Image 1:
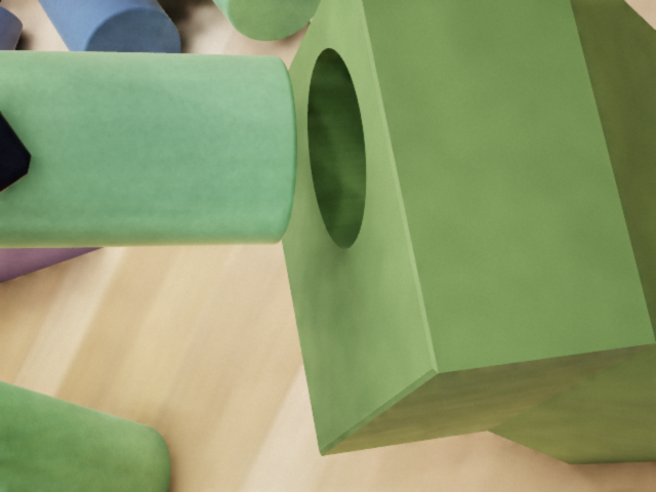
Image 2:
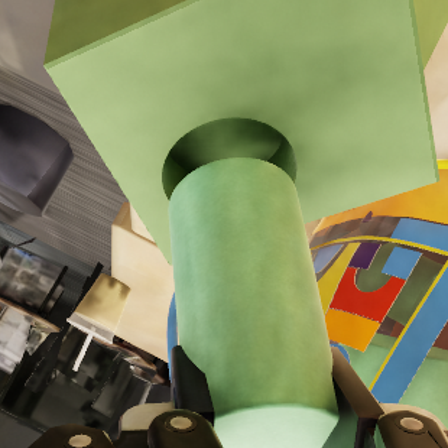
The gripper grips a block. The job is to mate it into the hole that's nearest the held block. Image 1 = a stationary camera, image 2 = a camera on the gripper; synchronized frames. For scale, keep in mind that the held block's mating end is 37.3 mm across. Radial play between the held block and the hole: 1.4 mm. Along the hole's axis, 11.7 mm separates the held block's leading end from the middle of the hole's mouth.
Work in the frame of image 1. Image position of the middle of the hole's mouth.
x=335, y=149
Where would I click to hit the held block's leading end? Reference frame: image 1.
x=277, y=150
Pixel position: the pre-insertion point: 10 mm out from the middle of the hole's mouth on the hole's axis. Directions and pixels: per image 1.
x=286, y=153
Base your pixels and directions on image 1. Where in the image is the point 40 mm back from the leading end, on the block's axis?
x=72, y=148
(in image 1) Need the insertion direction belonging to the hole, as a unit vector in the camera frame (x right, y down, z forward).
[0.96, -0.10, 0.27]
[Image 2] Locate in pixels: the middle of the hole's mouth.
x=228, y=176
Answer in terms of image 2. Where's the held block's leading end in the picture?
x=232, y=204
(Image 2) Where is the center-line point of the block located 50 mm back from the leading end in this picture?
x=251, y=354
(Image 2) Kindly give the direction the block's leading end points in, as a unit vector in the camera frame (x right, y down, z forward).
[-0.03, -0.85, 0.53]
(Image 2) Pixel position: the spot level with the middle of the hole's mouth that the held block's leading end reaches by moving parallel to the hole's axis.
x=229, y=178
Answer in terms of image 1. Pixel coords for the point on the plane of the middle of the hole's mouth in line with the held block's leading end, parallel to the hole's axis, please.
x=334, y=145
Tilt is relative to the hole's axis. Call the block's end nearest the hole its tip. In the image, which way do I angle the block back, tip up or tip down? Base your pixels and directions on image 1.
Tip up
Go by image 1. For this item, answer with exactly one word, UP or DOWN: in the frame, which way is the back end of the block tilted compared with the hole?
UP
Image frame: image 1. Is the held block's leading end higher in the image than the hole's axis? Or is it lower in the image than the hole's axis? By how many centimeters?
Higher, 0.07 cm
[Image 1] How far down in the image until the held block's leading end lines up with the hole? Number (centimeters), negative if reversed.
0.07
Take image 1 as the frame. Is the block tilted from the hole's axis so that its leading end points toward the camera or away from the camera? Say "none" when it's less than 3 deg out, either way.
none
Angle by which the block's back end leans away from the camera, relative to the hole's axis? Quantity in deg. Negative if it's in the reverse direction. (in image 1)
1
